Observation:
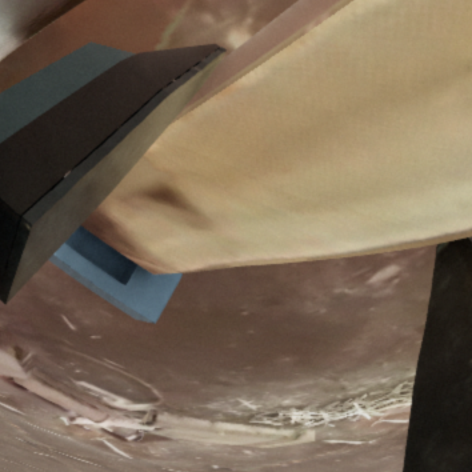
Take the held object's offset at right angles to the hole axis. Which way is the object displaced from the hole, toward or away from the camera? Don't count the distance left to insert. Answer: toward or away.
away

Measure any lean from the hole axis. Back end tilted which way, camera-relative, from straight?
Toward the camera.

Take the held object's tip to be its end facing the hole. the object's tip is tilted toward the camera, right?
no
